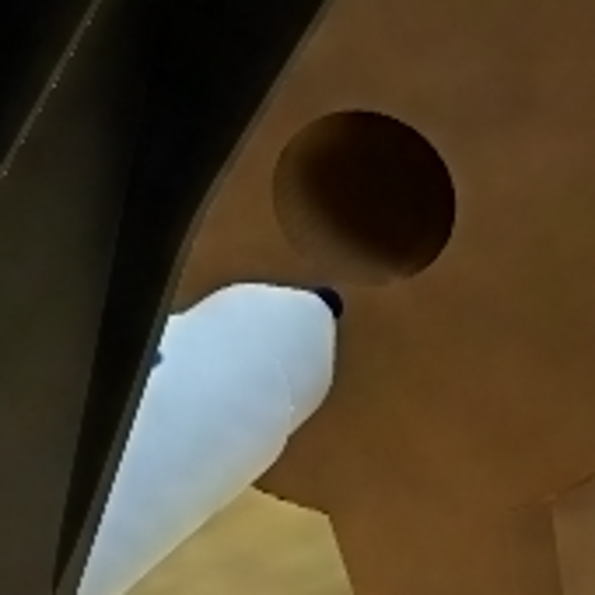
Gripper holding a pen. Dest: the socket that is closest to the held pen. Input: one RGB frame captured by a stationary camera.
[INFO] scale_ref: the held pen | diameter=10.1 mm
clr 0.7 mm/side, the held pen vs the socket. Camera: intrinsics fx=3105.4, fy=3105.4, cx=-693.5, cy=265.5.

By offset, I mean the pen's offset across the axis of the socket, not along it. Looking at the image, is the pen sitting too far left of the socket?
No
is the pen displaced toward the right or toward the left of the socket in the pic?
toward the right
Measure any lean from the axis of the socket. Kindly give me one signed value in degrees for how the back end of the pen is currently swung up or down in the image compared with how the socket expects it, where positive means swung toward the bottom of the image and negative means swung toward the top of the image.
-4°
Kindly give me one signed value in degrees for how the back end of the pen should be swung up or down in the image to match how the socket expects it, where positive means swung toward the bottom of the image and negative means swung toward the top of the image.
+4°
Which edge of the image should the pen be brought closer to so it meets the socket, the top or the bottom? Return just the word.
top
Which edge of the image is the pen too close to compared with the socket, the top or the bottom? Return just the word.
bottom
